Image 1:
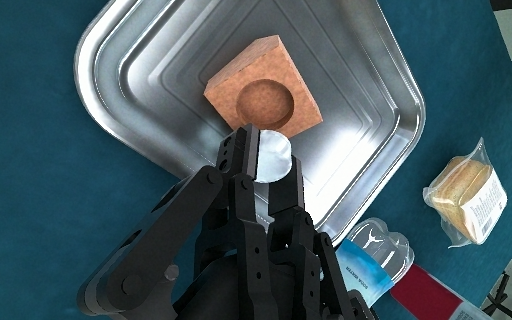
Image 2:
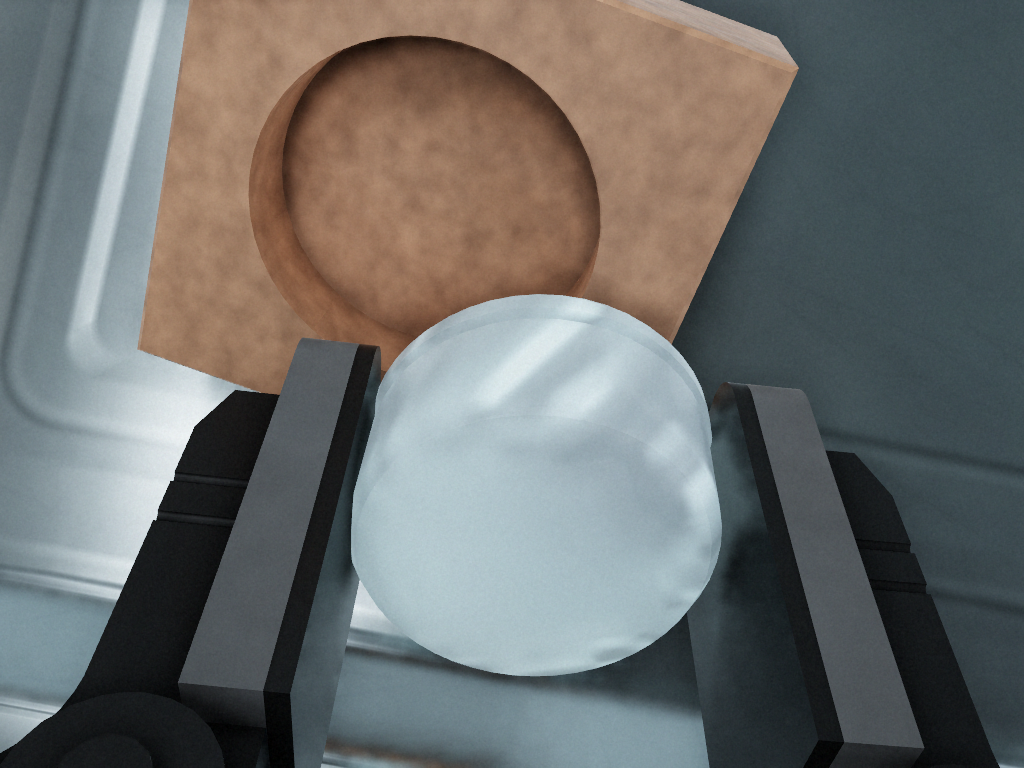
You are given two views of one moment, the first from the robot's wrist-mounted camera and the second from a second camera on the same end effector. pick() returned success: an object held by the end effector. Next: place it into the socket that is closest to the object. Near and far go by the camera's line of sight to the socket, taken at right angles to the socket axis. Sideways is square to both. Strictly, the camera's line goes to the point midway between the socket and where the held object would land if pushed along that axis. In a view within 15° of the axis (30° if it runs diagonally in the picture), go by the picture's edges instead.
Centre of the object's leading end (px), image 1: [265, 148]
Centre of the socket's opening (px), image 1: [264, 107]
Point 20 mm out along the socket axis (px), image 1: [265, 124]
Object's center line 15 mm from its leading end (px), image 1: [265, 166]
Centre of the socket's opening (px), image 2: [421, 221]
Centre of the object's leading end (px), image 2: [538, 436]
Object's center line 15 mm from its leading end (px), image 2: [539, 545]
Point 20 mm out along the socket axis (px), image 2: [370, 295]
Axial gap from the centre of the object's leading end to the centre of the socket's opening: 13.9 mm
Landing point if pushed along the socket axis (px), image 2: [552, 371]
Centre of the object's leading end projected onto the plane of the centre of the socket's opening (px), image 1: [265, 135]
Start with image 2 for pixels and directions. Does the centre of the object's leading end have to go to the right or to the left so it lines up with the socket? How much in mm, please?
Left, 18.8 mm
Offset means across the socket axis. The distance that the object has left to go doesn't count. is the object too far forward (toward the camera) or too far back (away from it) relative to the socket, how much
too far back, 10.3 mm
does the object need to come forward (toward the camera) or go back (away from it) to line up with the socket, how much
forward, 10.3 mm
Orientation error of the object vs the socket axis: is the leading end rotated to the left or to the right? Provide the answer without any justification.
Left
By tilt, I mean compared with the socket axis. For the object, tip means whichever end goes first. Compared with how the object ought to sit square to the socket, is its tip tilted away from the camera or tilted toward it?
Toward it
